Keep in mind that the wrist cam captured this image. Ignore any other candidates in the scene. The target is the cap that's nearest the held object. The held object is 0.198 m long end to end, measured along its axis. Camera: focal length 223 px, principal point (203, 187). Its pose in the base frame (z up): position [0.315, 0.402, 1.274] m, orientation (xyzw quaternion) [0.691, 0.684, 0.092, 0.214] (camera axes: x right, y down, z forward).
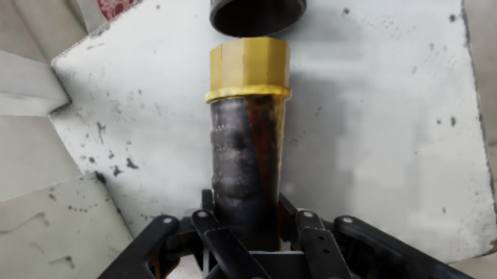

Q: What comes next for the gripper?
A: Move the held object 3.6 mm right and 0.9 mm away from the camera. Then guide it straight in.

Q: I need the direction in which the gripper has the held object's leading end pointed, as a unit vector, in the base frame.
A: [-0.98, -0.01, -0.20]

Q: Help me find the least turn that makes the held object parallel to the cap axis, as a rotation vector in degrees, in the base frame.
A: [0, 0, -1]

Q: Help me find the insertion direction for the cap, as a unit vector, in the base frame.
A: [-0.98, 0.00, -0.21]

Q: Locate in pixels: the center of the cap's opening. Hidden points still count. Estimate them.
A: (255, 19)

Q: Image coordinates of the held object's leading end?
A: (248, 53)

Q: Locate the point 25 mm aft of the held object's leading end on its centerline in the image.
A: (247, 99)

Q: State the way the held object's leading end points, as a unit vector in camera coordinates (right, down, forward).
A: [-0.03, -0.97, -0.23]

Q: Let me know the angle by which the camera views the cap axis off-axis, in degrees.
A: 66.6

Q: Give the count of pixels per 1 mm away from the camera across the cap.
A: 0.9

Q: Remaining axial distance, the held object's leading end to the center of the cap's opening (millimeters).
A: 17.6 mm

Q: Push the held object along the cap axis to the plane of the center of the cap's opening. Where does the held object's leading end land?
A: (249, 18)

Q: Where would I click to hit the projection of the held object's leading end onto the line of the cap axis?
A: (254, 53)
